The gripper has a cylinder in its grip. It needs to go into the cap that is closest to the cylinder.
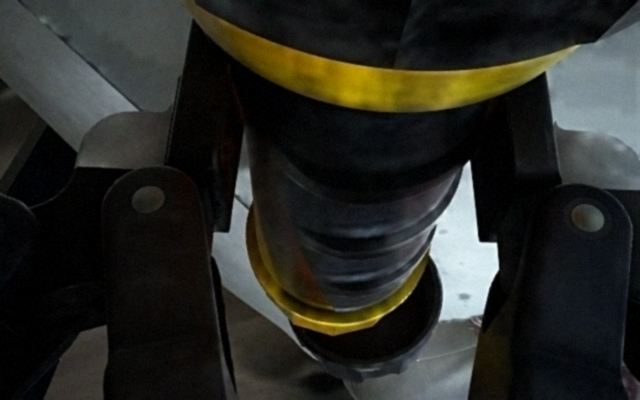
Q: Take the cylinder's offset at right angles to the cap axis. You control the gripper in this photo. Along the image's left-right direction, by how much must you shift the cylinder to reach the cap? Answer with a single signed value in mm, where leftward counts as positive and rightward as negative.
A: -8 mm

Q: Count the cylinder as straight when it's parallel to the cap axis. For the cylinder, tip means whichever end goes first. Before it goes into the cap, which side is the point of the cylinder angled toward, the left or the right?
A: It's angled toward the left.

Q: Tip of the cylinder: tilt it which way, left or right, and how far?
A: 5° to the right

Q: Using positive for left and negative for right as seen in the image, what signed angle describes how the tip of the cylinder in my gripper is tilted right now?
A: 5°

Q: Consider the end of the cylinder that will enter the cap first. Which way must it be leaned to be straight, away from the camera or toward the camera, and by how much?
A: Toward the camera, 10°

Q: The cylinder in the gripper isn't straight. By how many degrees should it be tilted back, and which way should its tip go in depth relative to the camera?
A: 10°, tip toward the camera

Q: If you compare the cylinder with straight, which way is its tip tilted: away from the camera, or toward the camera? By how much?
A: Away from the camera, 10 degrees

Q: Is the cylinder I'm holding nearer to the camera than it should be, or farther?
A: It's farther than it should be.

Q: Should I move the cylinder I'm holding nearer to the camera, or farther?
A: I should move it nearer.
